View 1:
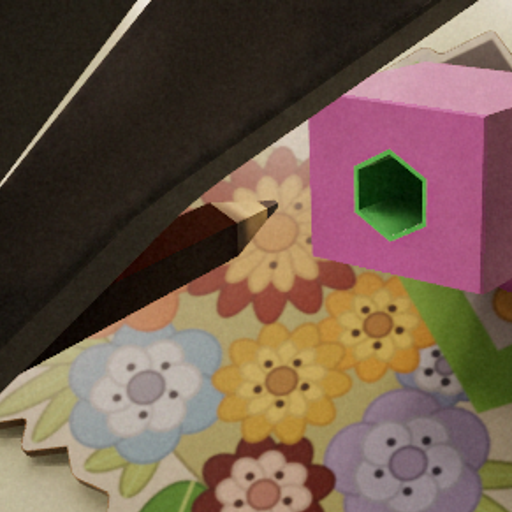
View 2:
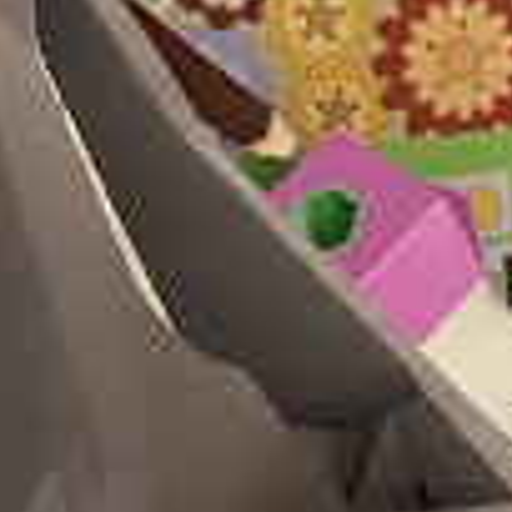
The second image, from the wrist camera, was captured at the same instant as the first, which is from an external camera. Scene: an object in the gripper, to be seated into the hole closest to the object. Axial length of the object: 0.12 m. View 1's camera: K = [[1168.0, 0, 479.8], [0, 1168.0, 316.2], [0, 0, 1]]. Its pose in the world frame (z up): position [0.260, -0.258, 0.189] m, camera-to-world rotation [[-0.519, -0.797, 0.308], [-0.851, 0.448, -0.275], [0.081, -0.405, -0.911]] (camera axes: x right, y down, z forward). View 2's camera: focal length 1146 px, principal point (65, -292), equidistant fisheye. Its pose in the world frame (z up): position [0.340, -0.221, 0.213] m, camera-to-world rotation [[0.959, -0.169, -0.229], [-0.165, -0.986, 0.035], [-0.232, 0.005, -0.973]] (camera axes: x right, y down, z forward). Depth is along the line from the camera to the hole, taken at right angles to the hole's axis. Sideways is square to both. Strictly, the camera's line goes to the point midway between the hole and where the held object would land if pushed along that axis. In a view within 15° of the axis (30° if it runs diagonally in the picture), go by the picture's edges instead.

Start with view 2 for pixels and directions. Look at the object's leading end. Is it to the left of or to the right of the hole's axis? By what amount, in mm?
Right, 2.8 mm
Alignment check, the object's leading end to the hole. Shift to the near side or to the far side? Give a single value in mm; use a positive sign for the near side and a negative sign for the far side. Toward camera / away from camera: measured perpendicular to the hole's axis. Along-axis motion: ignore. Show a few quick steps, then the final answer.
View 2: leading end at (301, 159), hole at (323, 221)
View 1: leading end at (276, 203), hole at (389, 196)
Let g be the gap along the axis, d the offset away from view 2's camera, and s the offset to the right in view 2
s ≈ 2.8 mm
In view 2 it looks 8.9 mm out along the axis: 0.55 g + 0.84 d - 0.01 s = 8.9
In view 1 it looks -4.1 mm across the axis (down is positive): 0.79 d - 0.61 s = -4.1
Solving: g = 20.9 mm, d = -3.0 mm
Answer: -3.0
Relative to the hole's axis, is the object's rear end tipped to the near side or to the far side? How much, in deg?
Near side, 3°
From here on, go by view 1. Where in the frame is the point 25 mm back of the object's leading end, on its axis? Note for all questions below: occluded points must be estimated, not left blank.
(155, 263)
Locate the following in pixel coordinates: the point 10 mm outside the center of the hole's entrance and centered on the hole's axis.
(345, 213)
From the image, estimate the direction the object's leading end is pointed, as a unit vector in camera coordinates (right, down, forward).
[0.34, -0.33, 0.88]
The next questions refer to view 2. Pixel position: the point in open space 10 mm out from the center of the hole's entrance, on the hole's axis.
(300, 192)
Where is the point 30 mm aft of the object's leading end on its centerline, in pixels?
(183, 74)
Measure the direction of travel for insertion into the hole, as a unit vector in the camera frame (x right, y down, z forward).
[0.48, 0.74, 0.47]
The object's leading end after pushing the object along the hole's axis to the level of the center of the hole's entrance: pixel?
(347, 223)
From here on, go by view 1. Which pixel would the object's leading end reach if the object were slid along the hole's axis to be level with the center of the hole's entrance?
(376, 168)
